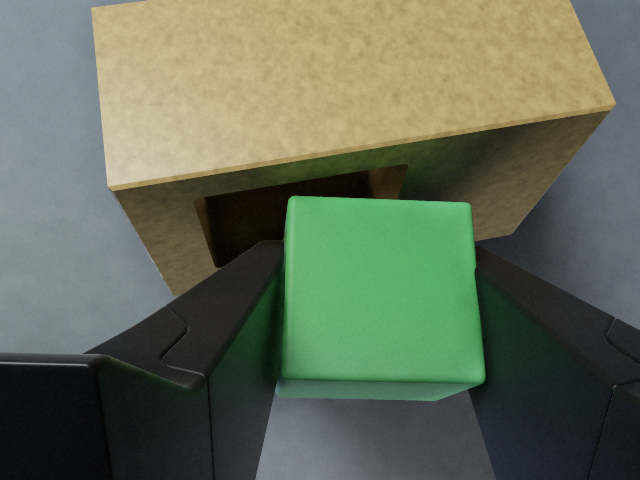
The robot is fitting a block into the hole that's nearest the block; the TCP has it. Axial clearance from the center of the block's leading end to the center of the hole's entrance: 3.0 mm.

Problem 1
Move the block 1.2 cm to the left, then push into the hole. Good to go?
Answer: Not yet. Swing the block's tail end 13 degrees to the right, pivoting on its leading end. Turn it 3 degrees anticlockwise, as seen from its tail end. Then make that move, and push it straight in.

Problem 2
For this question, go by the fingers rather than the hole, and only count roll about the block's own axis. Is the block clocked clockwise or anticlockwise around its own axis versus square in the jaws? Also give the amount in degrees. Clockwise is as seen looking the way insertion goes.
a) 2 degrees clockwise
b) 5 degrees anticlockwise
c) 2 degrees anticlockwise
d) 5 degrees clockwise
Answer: d

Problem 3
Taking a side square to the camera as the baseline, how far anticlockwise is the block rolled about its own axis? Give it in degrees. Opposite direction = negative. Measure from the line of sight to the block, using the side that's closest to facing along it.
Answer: -10

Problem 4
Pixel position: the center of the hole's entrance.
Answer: (301, 221)

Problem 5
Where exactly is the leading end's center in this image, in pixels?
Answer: (368, 220)

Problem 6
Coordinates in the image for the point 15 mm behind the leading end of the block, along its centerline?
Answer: (370, 304)

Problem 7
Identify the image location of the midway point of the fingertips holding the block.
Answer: (360, 271)

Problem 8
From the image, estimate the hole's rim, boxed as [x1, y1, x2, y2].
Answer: [192, 162, 409, 268]

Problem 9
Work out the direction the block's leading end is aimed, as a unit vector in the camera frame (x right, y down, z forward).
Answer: [0.01, -0.94, 0.34]

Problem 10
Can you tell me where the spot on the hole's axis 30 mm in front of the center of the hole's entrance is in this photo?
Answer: (337, 388)

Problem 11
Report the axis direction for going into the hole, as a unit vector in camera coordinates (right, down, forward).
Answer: [-0.20, -0.91, 0.37]

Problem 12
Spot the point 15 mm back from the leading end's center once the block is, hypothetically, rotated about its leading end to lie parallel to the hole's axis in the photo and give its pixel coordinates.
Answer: (389, 301)

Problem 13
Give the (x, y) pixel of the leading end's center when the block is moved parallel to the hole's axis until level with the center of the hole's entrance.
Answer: (364, 205)
